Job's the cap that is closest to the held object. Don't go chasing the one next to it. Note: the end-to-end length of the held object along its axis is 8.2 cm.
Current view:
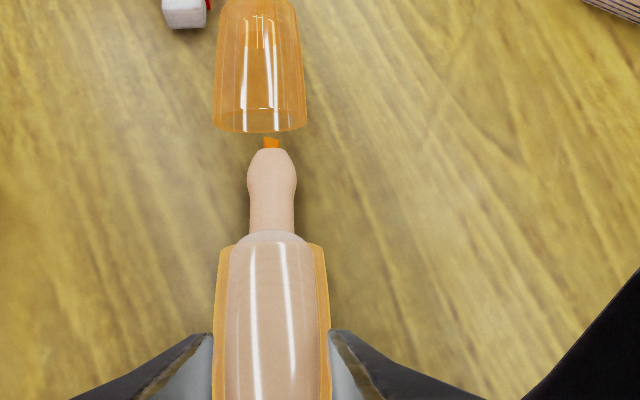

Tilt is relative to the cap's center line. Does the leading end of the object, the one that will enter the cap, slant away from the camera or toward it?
away
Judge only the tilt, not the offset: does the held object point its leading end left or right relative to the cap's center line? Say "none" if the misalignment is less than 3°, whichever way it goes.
none
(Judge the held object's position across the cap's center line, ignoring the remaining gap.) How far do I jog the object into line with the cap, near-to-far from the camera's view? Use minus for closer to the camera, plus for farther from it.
-4 mm
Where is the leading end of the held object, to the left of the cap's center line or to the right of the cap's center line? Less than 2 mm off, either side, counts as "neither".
right
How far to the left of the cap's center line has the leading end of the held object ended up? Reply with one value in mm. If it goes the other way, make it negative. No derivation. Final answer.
-3
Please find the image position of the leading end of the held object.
(271, 137)
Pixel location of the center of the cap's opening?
(259, 121)
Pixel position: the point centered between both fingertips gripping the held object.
(271, 319)
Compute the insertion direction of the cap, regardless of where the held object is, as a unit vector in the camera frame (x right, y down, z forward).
[-0.05, -0.96, 0.28]
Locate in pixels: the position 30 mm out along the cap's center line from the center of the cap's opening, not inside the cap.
(261, 231)
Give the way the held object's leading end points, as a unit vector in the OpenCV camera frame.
[-0.04, -0.90, 0.44]
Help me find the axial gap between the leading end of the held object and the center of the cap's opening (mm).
3 mm
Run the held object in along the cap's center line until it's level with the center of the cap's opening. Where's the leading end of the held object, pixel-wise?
(271, 127)
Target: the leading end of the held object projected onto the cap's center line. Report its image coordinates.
(260, 131)
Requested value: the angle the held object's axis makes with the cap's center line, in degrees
10°
